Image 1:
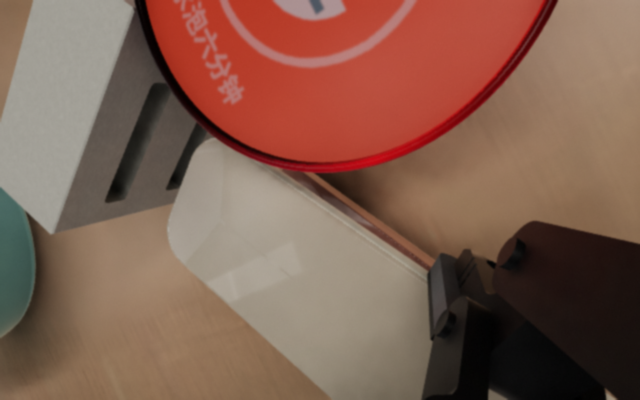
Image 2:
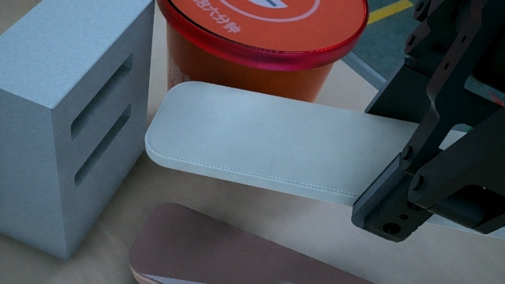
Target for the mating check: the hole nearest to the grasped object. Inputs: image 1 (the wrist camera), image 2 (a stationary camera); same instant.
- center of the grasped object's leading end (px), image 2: (156, 115)
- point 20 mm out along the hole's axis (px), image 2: (145, 110)
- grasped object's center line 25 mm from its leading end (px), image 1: (232, 223)
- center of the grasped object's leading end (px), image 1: (185, 186)
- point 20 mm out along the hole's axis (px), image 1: (175, 176)
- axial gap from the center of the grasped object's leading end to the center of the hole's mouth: 25.6 mm
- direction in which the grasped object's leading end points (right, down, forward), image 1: [-0.77, -0.52, 0.37]
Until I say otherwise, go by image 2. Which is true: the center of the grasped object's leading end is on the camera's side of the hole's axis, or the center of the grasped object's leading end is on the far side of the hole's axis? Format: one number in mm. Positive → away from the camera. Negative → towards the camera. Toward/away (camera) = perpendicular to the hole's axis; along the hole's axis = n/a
-0.1
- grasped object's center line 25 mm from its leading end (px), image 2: (212, 127)
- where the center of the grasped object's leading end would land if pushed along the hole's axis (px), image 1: (137, 147)
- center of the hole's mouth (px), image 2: (104, 93)
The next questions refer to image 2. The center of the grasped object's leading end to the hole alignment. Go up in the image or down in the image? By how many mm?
0.5 mm up
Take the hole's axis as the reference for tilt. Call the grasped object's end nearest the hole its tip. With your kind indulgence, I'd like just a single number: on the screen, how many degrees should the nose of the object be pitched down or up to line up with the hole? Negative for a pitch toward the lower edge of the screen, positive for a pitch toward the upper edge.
+9.8°
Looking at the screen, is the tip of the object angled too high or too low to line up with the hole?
Too low
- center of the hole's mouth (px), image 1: (137, 146)
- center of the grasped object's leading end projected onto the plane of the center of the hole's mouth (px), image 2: (103, 95)
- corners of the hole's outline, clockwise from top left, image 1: (152, 81), (174, 84), (125, 199), (103, 204)
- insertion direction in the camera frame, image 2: [-0.93, -0.36, 0.08]
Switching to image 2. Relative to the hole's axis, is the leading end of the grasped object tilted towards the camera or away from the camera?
away
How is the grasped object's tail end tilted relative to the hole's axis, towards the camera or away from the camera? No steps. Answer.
towards
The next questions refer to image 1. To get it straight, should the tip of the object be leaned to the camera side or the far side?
Lean it 10.0° to the camera side.
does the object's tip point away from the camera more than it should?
yes
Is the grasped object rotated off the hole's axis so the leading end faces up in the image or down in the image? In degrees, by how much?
0.7° down
